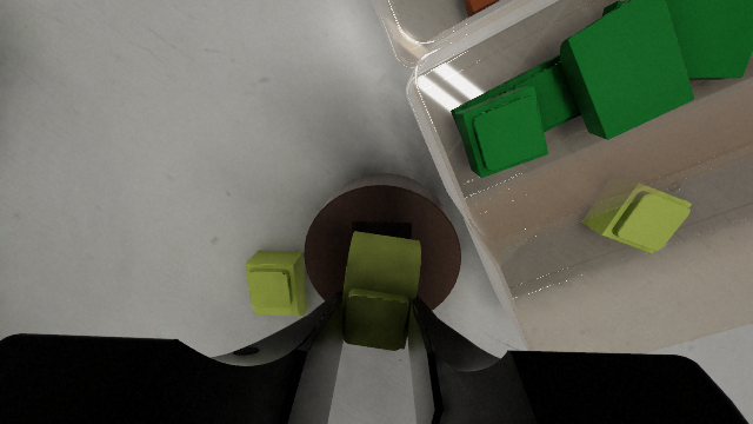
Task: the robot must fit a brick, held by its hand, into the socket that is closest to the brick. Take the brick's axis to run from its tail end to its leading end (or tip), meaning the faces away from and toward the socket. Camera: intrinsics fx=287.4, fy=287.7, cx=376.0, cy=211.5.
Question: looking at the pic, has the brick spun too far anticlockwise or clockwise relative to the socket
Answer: clockwise
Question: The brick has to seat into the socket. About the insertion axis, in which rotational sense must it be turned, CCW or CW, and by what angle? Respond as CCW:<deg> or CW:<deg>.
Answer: CCW:7
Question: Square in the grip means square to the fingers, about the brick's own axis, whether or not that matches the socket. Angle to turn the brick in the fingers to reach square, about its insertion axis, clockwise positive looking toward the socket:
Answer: -8°
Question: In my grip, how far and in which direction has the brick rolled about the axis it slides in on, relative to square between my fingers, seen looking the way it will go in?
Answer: 8° clockwise
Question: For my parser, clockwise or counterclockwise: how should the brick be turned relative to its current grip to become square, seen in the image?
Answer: counterclockwise
